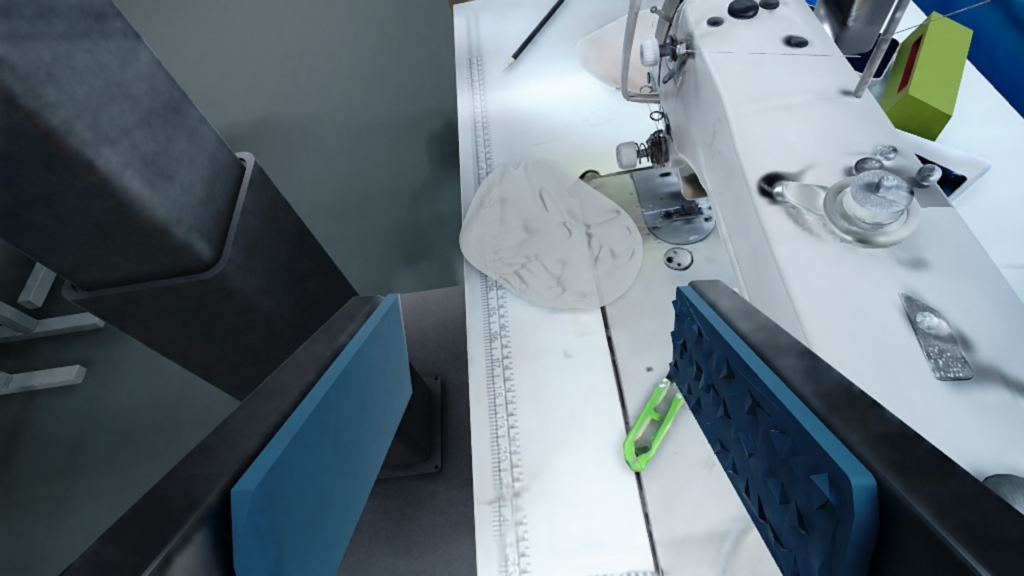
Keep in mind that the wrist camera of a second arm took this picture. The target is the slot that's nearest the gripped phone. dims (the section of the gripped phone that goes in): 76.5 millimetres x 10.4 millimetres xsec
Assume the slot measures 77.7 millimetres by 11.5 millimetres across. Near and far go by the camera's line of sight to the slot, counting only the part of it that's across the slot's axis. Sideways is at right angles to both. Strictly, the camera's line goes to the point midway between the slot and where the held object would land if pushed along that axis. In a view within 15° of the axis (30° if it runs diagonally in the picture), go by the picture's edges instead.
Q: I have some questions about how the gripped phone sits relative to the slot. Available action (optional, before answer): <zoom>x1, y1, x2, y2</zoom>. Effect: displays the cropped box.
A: <zoom>830, 10, 950, 130</zoom>
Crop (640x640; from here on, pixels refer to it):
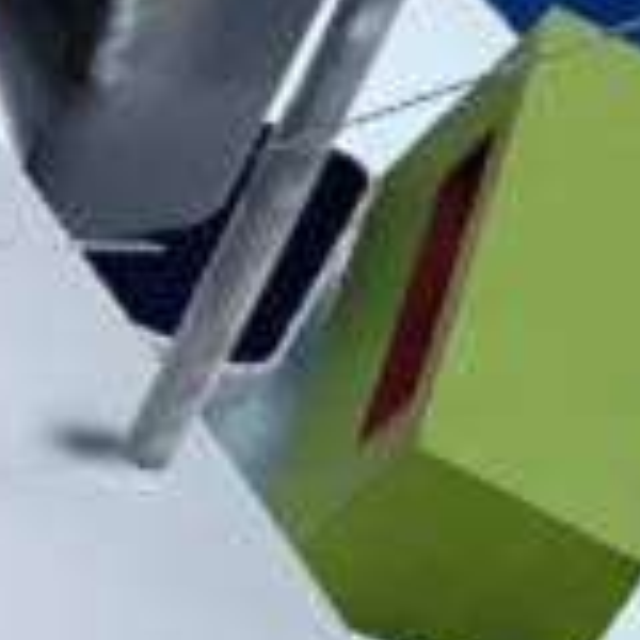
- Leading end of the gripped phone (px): (317, 295)
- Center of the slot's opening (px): (428, 283)
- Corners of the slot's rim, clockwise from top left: (442, 180), (496, 129), (413, 396), (358, 445)
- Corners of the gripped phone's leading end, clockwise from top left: (387, 177), (278, 372), (244, 416), (353, 222)
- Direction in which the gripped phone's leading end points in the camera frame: [0.81, 0.52, -0.27]
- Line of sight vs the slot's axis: 74.3°
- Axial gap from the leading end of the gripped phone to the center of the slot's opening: 4 mm
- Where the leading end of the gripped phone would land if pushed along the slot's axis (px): (338, 306)
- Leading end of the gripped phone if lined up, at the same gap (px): (405, 271)
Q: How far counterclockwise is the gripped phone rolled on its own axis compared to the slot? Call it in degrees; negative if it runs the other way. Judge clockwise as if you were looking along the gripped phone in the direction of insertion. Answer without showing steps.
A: 0.4
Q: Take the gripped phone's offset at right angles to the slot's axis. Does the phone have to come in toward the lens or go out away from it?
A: in
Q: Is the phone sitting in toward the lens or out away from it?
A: out
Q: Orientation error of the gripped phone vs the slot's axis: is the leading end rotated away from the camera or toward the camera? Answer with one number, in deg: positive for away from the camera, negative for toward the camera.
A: -10.1
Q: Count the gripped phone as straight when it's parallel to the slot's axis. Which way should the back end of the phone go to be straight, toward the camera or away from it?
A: Toward the camera, by 10.1°.
